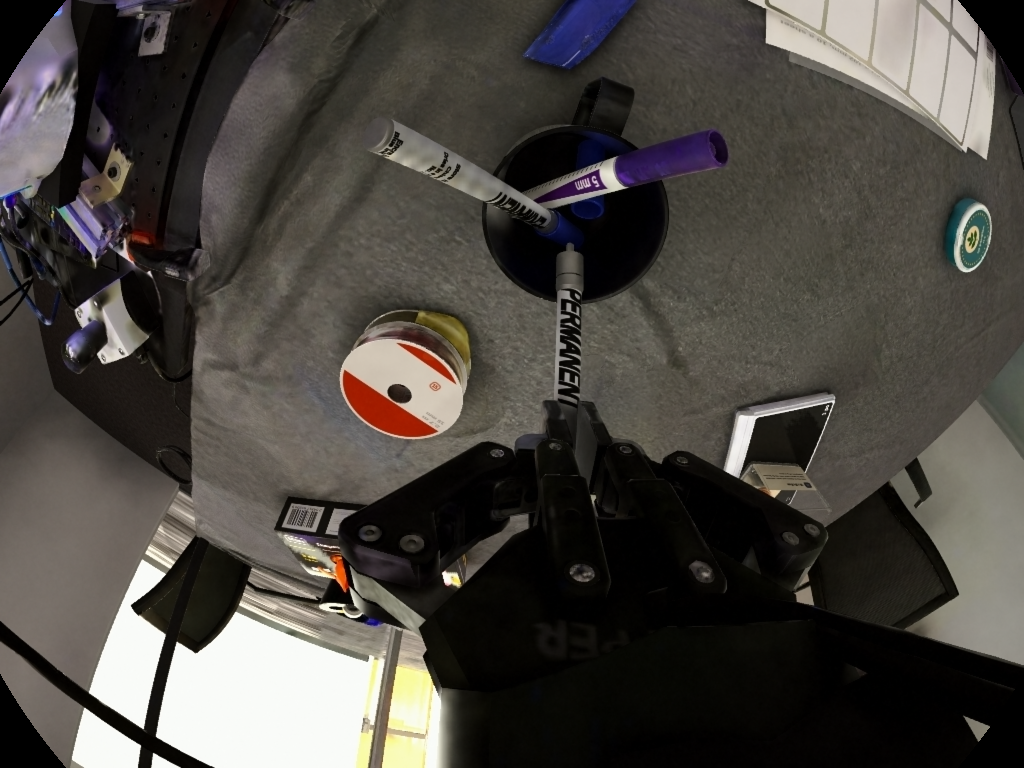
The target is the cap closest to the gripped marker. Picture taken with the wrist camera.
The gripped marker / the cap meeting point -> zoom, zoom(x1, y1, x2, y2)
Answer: zoom(470, 170, 650, 350)
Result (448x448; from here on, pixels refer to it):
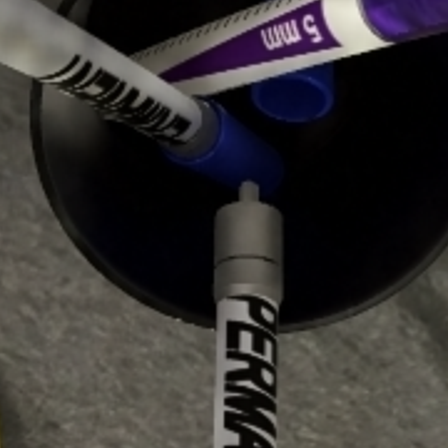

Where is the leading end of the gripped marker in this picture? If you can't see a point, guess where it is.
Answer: (249, 182)

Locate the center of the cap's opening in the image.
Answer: (292, 99)

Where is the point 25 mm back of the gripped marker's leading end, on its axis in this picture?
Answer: (247, 298)

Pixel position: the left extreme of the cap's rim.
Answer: (257, 95)

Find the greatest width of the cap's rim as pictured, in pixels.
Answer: 70

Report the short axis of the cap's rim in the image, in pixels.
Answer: 40

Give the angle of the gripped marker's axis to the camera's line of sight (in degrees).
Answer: 60

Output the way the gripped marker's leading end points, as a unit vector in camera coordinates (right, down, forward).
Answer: [0.06, -0.98, 0.17]

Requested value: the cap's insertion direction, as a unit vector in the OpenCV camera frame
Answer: [0.15, -0.97, 0.19]

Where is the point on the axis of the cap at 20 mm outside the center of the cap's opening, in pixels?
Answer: (285, 179)

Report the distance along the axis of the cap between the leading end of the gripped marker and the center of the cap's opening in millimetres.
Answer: 22.1 mm

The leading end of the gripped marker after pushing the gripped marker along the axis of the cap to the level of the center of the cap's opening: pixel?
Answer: (258, 93)

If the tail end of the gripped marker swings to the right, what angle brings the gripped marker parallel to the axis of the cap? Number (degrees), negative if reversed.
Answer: -5

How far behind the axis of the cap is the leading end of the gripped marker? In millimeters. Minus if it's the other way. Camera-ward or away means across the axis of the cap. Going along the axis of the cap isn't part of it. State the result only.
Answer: -0.8

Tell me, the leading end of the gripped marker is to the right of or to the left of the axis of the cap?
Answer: Left

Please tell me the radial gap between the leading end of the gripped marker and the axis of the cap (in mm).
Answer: 7.0

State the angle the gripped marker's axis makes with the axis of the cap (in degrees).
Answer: 5
